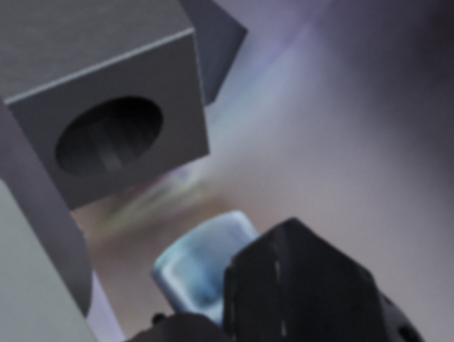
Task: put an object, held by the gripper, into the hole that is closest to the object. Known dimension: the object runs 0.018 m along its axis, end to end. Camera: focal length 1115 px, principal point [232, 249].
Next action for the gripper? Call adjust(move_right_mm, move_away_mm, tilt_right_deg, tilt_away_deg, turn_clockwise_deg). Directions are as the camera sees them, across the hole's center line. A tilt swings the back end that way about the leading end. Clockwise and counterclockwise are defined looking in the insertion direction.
adjust(-4.8, 0.3, -8, -12, 0)
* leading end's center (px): [197, 245]
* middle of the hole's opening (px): [109, 137]
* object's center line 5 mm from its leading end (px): [215, 271]
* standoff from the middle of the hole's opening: 25.7 mm
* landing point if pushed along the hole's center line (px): [135, 124]
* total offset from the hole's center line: 4.8 mm
